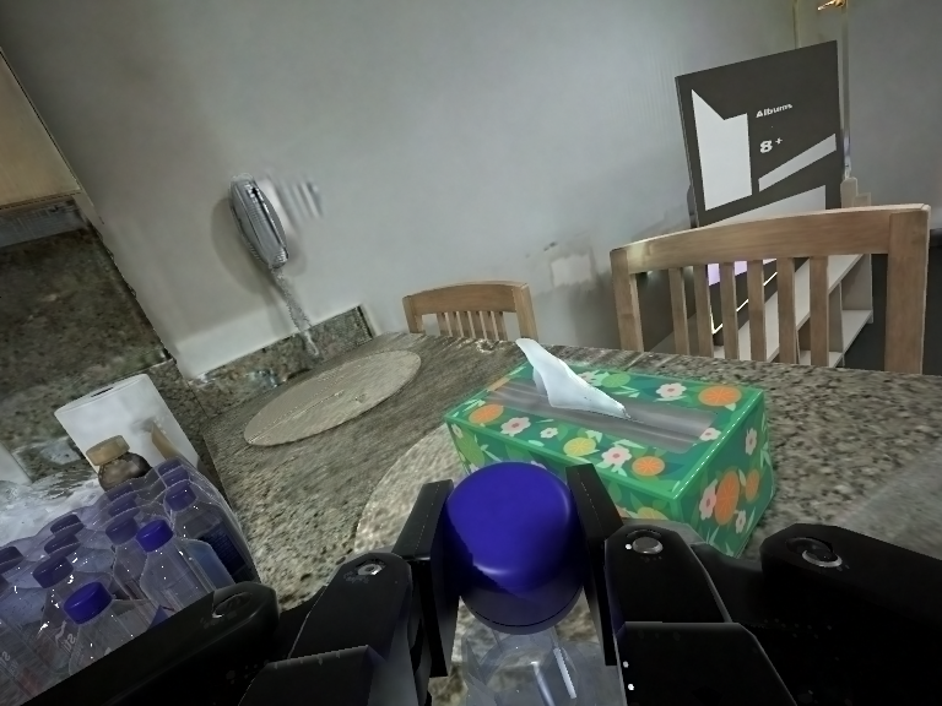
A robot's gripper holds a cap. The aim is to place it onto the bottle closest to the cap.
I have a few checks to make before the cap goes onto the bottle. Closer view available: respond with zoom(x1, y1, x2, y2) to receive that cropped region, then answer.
zoom(390, 386, 710, 706)
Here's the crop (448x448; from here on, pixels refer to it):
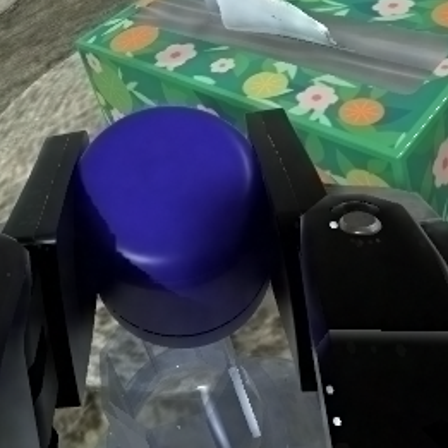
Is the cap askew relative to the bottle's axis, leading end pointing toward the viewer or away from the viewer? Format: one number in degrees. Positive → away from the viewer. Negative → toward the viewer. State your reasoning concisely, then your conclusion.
If it were straight, the cap would be seen about 45° from end-on
It's seen about 29° from end-on
Its top leans 45 - 29 = 16° toward the viewer, so its leading end points away from the viewer
=> +16
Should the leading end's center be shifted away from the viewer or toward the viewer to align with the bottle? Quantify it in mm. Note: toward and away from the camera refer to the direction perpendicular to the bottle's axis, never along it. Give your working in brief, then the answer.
Leading end at [180, 250], bottle at [164, 360]
Gap along the axis ≈ 16.0 mm
Pushed straight on, it lands at [206, 319]
Its miss has a component of 18.3 px away from the viewer
Scale that way ≈ 5.49 px/mm
Offset = 18.3 / 5.49 = 3.3 mm
=> toward, 3.3 mm
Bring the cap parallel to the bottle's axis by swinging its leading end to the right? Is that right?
yes
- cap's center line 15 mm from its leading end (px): [168, 196]
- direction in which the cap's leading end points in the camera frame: [0.18, 0.81, 0.56]
